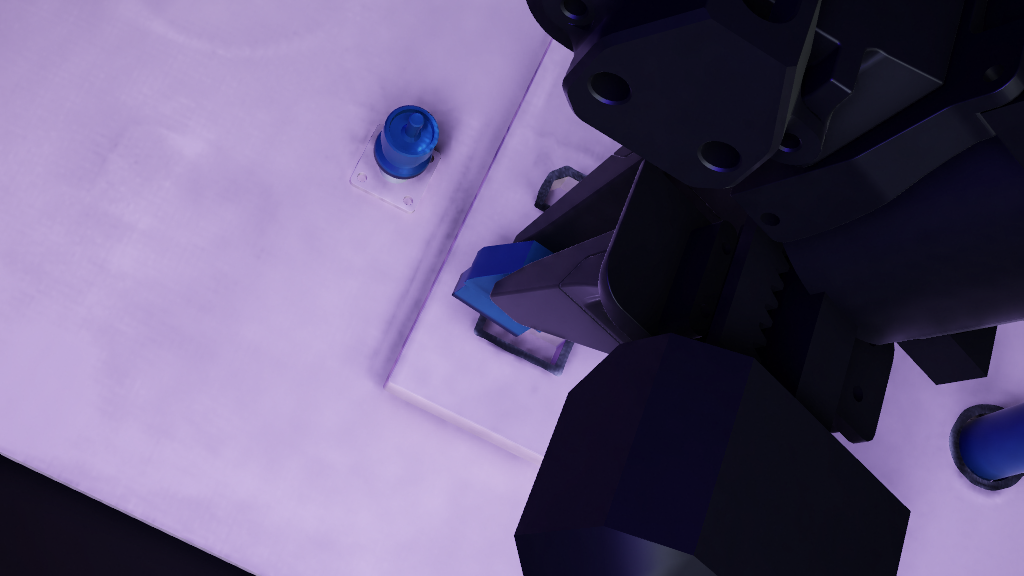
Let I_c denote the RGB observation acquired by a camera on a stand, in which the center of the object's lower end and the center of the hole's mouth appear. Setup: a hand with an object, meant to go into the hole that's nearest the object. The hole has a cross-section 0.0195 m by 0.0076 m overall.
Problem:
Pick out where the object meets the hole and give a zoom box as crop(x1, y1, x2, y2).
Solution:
crop(310, 170, 590, 450)
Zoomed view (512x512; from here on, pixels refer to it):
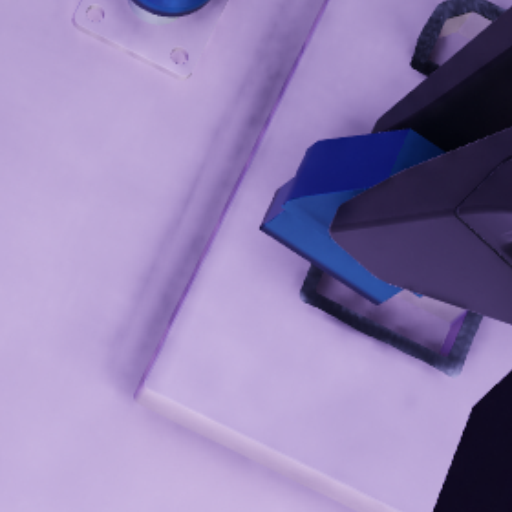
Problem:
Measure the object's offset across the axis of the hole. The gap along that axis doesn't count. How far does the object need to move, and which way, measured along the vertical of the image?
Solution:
4.4 mm toward the bottom
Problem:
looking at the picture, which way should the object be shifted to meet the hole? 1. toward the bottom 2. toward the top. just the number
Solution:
1
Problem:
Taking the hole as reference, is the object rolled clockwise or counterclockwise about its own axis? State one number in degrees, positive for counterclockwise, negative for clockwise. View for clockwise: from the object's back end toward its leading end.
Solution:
-1
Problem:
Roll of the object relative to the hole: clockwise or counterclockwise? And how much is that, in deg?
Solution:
Clockwise, 1°
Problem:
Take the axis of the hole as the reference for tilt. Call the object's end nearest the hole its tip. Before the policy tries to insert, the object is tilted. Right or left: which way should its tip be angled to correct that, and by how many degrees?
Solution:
Right, 16 degrees
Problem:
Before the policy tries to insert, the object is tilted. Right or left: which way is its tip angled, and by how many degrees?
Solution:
Left, 16 degrees
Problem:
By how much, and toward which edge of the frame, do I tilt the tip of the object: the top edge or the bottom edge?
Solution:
6° toward the top edge
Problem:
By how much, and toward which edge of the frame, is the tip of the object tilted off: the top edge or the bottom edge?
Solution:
6° toward the bottom edge
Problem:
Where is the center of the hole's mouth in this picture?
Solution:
[392, 299]
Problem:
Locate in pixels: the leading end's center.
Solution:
[327, 247]
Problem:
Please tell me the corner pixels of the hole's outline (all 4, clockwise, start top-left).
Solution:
[337, 241], [470, 307], [448, 358], [313, 291]
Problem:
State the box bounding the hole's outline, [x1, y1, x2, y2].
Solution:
[313, 241, 470, 358]
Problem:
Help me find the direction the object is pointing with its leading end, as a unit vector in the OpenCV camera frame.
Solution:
[-0.49, 0.33, 0.81]
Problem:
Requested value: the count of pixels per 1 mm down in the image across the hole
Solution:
7.5
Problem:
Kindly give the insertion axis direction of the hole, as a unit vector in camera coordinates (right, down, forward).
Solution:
[-0.22, 0.26, 0.94]
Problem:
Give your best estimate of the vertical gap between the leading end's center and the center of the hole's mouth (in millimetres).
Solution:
7.6 mm
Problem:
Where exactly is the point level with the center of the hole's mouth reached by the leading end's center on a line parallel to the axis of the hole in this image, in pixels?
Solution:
[314, 262]
